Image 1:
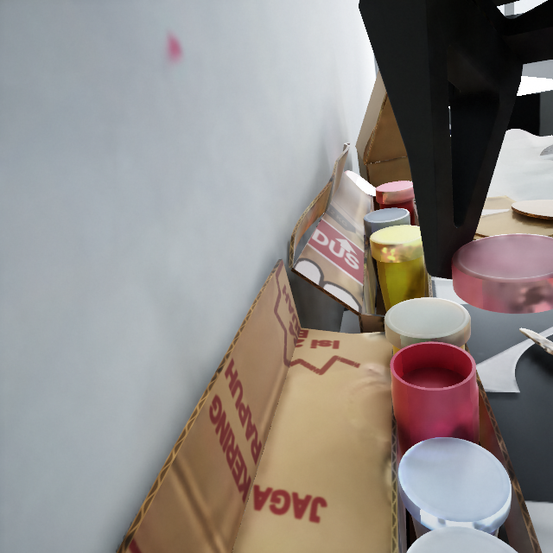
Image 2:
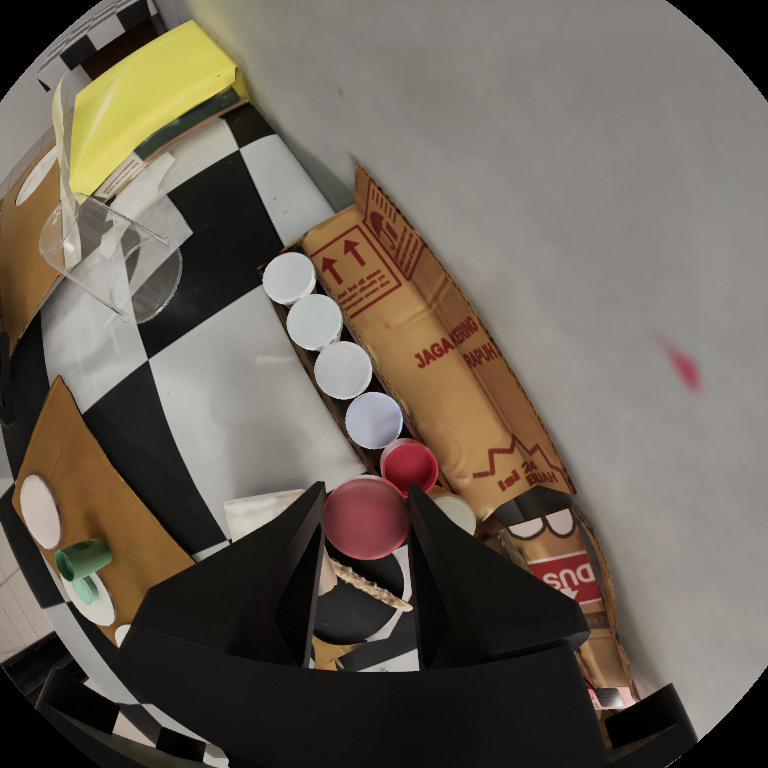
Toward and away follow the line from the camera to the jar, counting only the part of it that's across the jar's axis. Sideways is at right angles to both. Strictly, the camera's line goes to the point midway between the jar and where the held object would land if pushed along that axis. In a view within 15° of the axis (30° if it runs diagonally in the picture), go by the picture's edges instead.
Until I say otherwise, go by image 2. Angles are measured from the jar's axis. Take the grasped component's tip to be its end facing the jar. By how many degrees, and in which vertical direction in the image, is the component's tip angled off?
2° down
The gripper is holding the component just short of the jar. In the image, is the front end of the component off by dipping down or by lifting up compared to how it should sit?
down
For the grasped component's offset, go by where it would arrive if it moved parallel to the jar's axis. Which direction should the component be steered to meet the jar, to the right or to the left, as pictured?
It should be steered to the right.
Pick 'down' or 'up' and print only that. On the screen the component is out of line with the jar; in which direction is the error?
down
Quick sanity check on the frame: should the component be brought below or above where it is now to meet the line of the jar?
Above
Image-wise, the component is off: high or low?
Low
